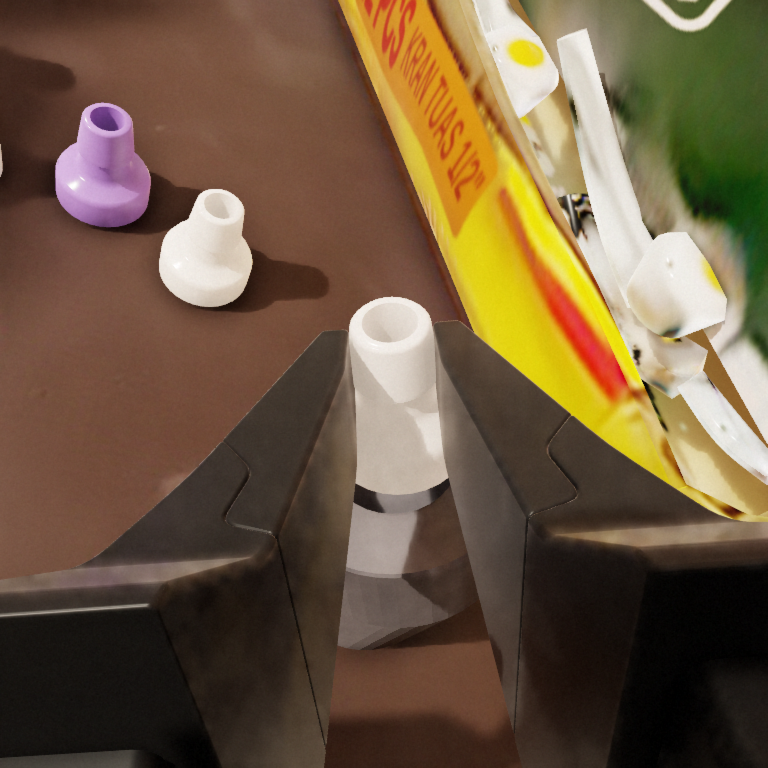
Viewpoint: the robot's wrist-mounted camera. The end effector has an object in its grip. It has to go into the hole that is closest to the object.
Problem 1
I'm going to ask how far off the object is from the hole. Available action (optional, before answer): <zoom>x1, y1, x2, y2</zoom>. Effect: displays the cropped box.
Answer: <zoom>170, 200, 630, 660</zoom>
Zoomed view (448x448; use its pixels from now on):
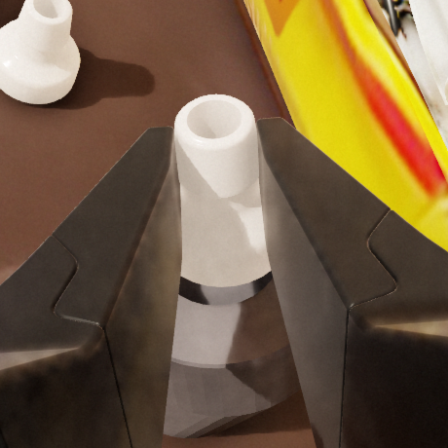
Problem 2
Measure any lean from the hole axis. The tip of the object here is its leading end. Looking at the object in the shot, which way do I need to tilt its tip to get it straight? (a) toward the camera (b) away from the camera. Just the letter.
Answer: b
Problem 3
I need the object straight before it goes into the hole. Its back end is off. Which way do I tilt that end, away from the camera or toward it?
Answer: Toward the camera.
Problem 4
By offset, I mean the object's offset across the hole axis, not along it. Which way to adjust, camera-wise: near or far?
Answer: Far.
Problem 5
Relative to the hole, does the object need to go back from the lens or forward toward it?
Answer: Back from the lens, 9 mm.
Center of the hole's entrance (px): (218, 250)
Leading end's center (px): (223, 231)
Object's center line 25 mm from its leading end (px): (215, 134)
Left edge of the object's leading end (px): (156, 237)
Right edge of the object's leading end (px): (291, 224)
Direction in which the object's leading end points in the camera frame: [0.07, 0.65, 0.75]
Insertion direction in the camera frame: [0.07, 0.63, 0.77]
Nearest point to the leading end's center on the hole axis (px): (212, 192)
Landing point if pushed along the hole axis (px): (228, 287)
